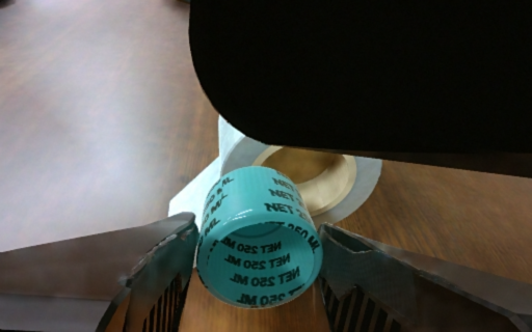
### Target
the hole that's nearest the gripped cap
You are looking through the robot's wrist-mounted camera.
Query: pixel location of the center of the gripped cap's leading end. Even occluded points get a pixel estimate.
(253, 206)
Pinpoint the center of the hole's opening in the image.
(302, 180)
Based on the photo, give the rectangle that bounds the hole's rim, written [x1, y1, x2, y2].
[254, 141, 349, 214]
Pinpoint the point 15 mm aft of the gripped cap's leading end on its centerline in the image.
(256, 234)
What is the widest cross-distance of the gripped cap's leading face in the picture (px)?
95 px
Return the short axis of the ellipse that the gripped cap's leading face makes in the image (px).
79 px
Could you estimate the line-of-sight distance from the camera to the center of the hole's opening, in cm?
13.2 cm
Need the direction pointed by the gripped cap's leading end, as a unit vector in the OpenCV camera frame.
[-0.11, -0.46, 0.88]
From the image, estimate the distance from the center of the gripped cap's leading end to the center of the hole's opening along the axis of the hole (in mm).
12.8 mm
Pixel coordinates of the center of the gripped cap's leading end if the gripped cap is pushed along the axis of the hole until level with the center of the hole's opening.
(249, 180)
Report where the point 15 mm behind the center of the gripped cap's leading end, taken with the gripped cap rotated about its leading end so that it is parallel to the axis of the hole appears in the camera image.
(257, 242)
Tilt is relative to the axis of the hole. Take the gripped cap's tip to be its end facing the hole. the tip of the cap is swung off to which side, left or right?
left
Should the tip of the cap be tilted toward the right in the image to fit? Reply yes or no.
yes
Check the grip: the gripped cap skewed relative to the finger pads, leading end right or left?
left
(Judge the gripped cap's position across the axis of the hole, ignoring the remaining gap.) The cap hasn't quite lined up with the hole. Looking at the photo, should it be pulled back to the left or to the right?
It should be pulled back to the right.
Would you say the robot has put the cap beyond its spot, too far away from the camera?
No
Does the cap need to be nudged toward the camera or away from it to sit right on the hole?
Away from it
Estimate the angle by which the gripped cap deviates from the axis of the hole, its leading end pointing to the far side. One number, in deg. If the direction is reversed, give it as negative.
11.7
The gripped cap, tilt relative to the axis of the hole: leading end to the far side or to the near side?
far side
